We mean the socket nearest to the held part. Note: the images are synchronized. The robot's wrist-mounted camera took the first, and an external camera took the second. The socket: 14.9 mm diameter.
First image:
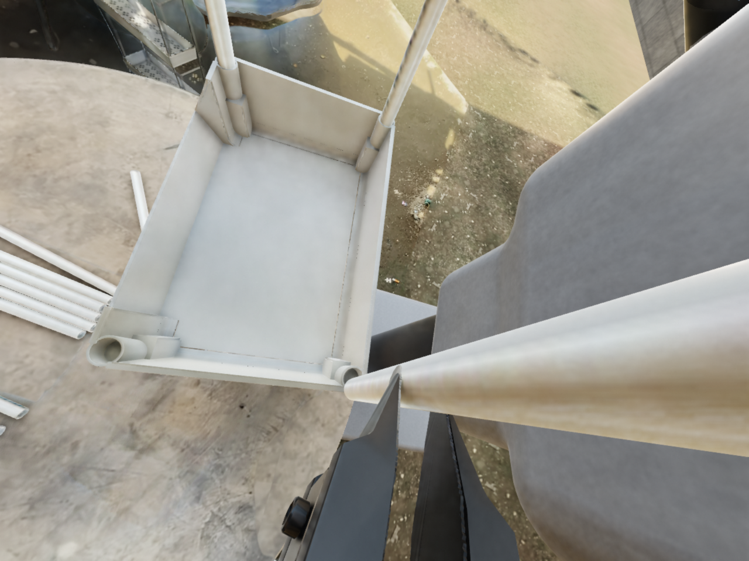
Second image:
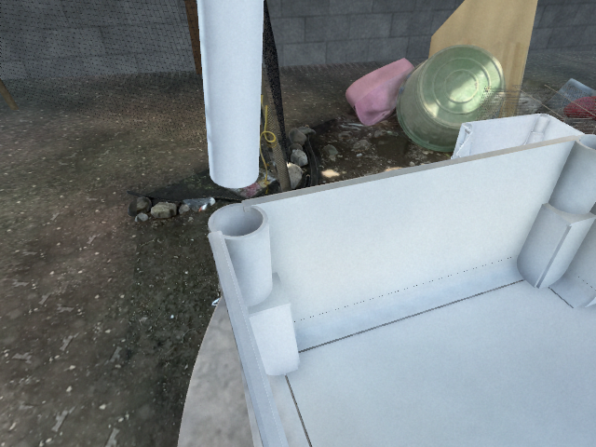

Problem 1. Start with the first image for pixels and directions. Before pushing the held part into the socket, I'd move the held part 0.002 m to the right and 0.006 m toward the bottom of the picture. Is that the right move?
Not yet. That move goes the wrong way. Swing the held part's rear end 4° to the right and 5° toward the bottom of the picture, pivoting on its leading end. Move the held part 0.002 m to the right and 0.006 m toward the top of the picture. Then push it straight in.
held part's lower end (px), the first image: [354, 389]
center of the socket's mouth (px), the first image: [353, 378]
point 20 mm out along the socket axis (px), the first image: [360, 380]
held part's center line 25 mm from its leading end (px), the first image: [361, 388]
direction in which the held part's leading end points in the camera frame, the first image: [-0.23, 0.37, 0.90]
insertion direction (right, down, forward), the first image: [-0.30, 0.28, 0.91]
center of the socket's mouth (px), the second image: [238, 219]
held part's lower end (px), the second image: [234, 174]
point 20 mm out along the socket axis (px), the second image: [230, 162]
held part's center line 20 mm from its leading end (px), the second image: [233, 111]
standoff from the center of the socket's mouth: 0.012 m
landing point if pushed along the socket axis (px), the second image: [238, 207]
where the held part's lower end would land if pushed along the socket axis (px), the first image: [350, 387]
